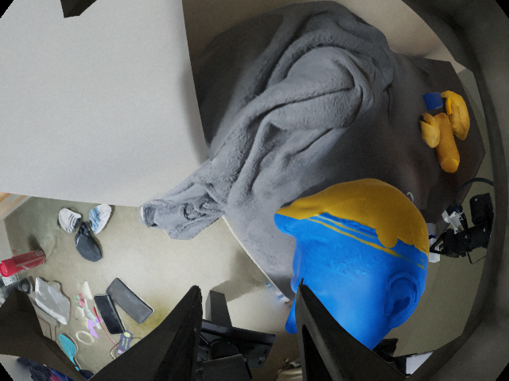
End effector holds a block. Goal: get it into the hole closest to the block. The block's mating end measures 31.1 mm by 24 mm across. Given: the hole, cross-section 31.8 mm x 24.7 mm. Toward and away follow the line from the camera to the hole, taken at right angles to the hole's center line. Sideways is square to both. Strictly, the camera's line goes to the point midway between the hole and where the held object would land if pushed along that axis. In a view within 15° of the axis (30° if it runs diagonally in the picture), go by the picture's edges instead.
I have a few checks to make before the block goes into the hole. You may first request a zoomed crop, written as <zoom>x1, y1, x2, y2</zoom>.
<zoom>380, 190, 480, 290</zoom>
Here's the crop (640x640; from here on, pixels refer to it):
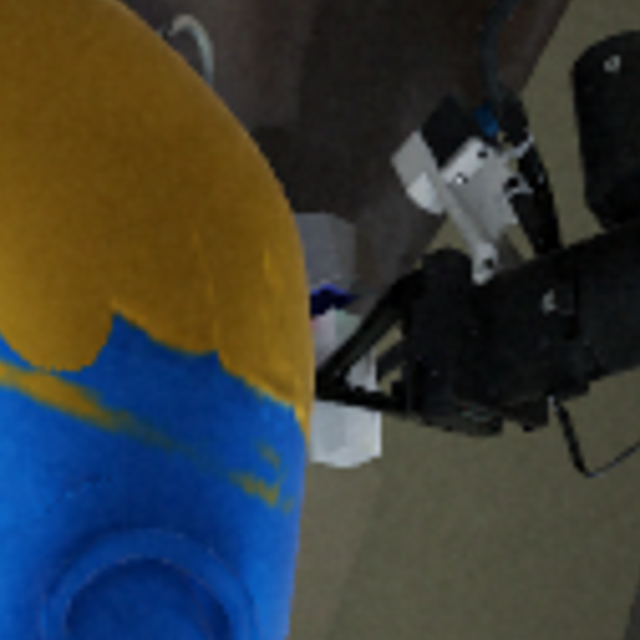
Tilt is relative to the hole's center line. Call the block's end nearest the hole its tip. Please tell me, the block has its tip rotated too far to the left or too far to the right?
Too far to the right.
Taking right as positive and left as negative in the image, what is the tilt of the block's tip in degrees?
8°
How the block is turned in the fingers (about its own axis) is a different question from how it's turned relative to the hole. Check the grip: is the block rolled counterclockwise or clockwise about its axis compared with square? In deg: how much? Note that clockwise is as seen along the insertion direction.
Can't tell exactly from this view: somewhere between 19° clockwise and 21° counterclockwise. A closer look or another angle would help.
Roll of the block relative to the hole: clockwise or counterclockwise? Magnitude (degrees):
Hard to tell from this view: somewhere between 3° counterclockwise and 43° counterclockwise. A closer look or another angle would help.
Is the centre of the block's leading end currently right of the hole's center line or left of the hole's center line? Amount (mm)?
Hard to tell from this view: probably between 2.0 mm left and 9.0 mm right. A closer look or another angle would help.
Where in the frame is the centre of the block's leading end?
[334, 323]
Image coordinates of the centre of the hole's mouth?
[320, 303]
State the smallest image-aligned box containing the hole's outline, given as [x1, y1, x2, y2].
[285, 287, 353, 318]
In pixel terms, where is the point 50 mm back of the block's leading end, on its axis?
[340, 423]
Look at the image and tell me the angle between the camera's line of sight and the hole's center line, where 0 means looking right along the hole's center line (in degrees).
71°
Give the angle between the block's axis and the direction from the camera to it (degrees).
69°
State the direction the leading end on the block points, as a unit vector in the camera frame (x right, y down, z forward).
[0.28, -0.82, 0.50]
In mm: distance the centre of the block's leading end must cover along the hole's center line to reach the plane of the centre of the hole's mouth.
Unclear from this far: about 0 to 33 mm. A closer look would help.
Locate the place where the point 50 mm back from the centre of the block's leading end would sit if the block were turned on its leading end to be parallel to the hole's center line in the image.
[354, 421]
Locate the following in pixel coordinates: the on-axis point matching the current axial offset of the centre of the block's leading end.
[325, 327]
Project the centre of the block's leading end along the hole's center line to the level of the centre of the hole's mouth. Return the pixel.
[329, 299]
